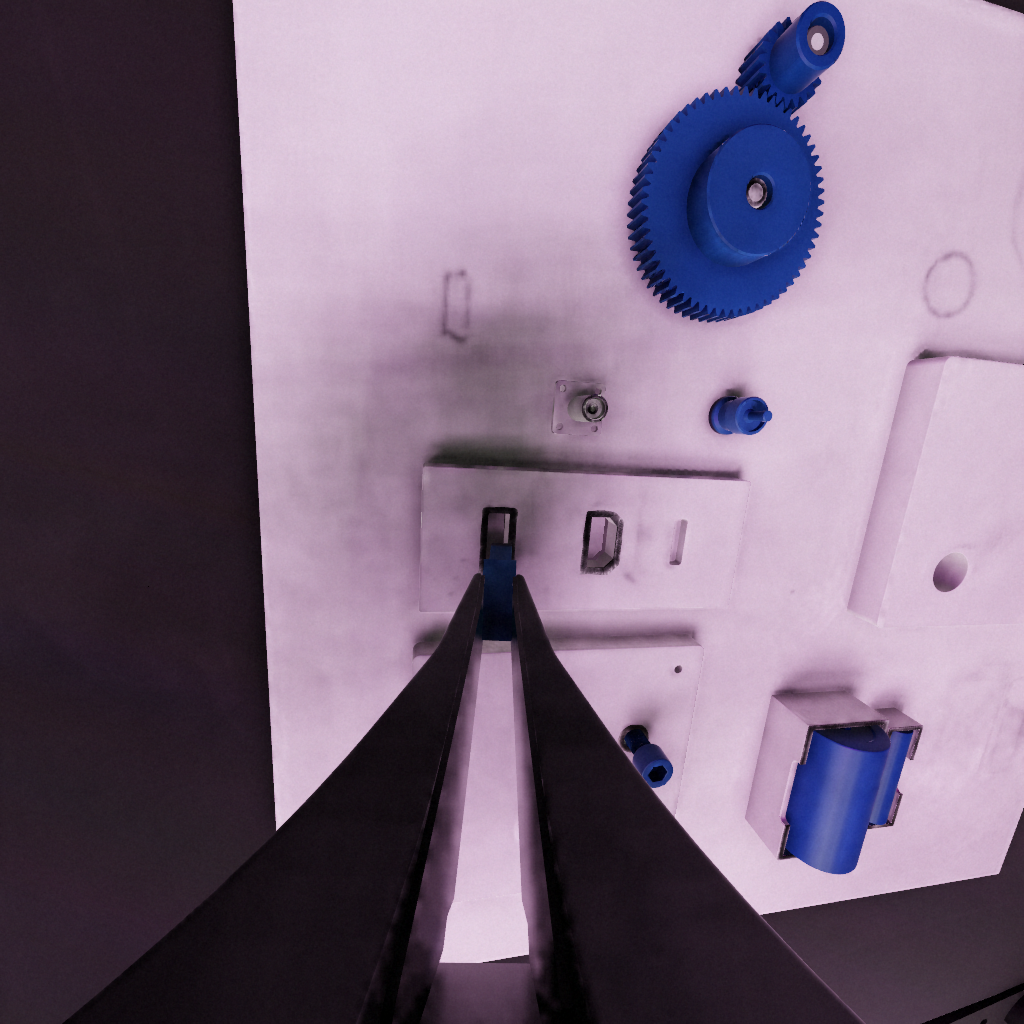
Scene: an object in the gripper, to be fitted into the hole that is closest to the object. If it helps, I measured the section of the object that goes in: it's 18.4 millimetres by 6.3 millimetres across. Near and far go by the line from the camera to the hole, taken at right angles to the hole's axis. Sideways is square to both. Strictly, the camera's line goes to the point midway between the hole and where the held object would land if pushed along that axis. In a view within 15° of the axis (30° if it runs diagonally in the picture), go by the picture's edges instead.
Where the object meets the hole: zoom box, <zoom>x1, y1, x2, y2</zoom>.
<zoom>370, 440, 570, 640</zoom>
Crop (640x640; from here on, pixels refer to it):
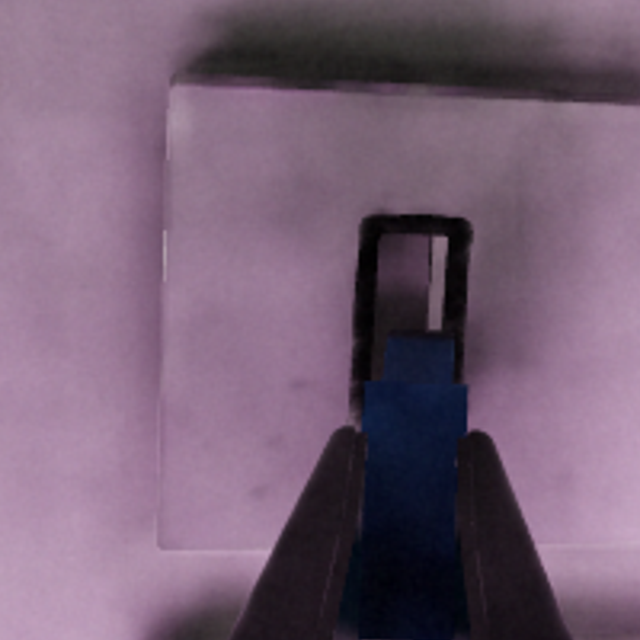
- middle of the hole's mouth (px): (408, 325)
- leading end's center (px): (419, 410)
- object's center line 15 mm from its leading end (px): (412, 506)
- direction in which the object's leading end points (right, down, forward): [0.02, -0.46, 0.89]
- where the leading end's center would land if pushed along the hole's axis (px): (404, 378)
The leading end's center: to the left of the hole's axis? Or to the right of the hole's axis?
left
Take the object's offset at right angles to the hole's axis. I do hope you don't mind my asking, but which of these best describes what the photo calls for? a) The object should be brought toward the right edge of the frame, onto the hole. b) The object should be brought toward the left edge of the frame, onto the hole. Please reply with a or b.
a
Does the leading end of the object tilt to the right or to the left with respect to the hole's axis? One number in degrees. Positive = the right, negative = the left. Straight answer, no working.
16.2
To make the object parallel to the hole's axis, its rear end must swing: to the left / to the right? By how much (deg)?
right, 16.2 deg
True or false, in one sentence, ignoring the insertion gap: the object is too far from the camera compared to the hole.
True, it is too far from the camera.
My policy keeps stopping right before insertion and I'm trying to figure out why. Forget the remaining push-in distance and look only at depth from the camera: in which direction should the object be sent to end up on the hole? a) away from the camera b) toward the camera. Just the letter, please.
b
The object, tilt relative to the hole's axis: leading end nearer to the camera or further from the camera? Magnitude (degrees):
nearer, 8.5 deg
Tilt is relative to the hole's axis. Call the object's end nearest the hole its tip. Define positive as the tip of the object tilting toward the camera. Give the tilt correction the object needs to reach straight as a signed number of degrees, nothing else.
-8.5
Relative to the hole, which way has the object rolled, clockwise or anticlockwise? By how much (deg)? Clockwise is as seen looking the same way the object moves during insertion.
anticlockwise, 3.4 deg
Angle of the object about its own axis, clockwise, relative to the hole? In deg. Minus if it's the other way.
-3.4
